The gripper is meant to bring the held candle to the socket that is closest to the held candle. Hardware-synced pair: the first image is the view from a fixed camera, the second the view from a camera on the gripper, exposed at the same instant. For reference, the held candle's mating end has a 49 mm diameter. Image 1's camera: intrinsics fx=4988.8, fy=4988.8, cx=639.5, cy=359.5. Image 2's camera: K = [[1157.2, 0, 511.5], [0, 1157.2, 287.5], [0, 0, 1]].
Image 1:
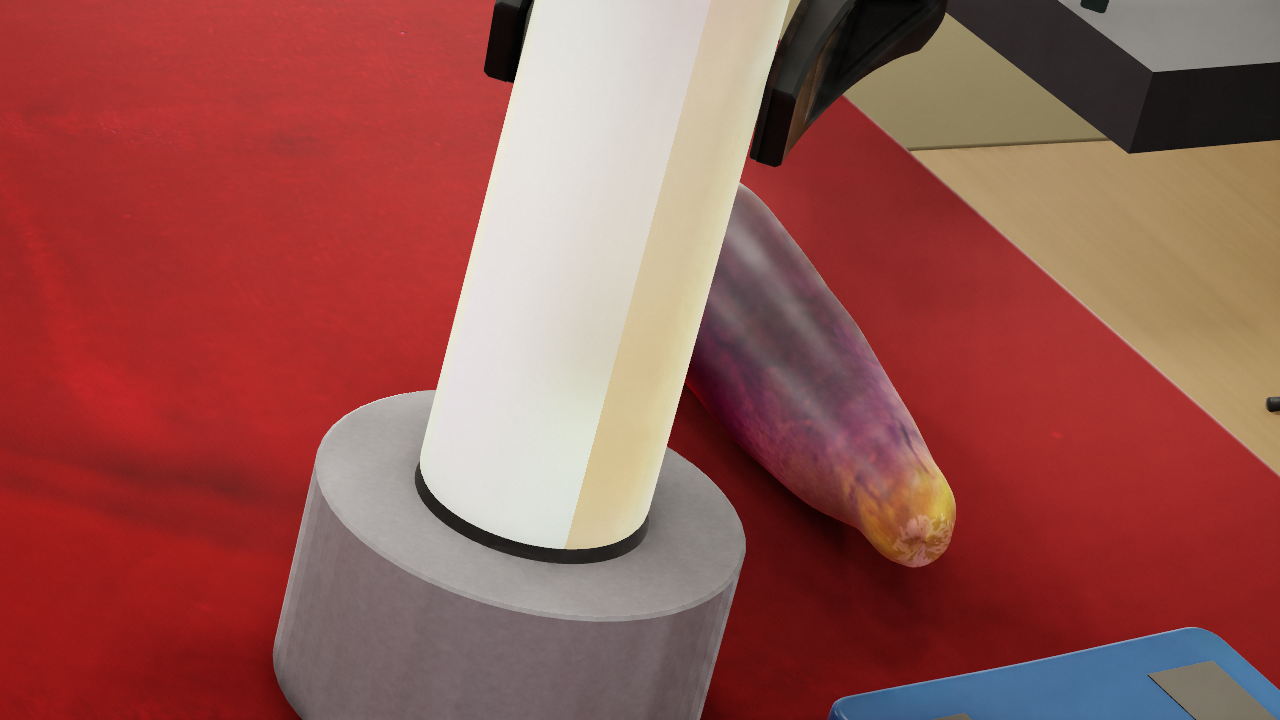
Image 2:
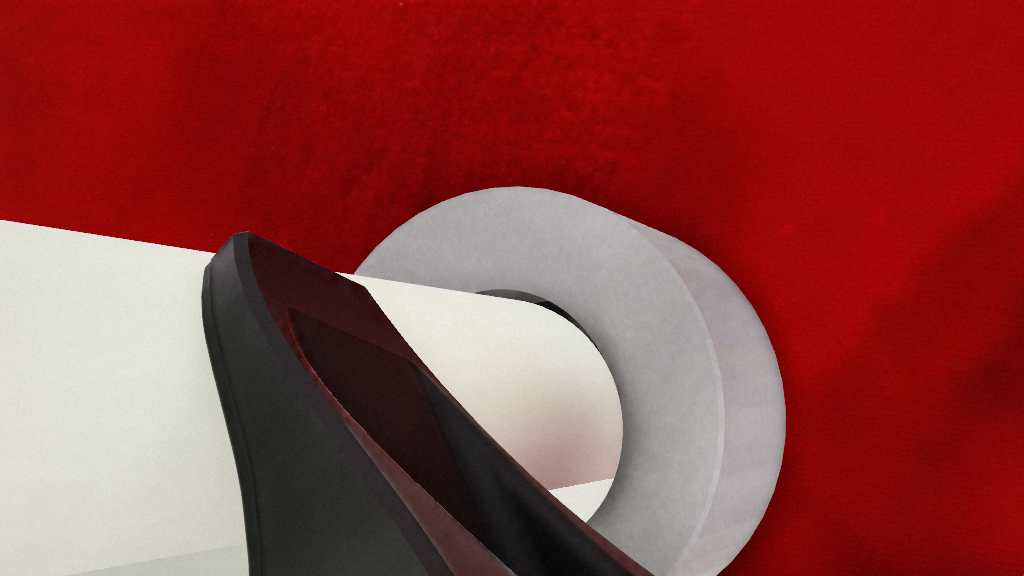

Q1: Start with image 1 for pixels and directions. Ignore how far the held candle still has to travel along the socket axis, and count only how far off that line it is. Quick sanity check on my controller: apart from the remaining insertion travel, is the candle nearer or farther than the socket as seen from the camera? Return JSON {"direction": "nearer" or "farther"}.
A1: {"direction": "farther"}
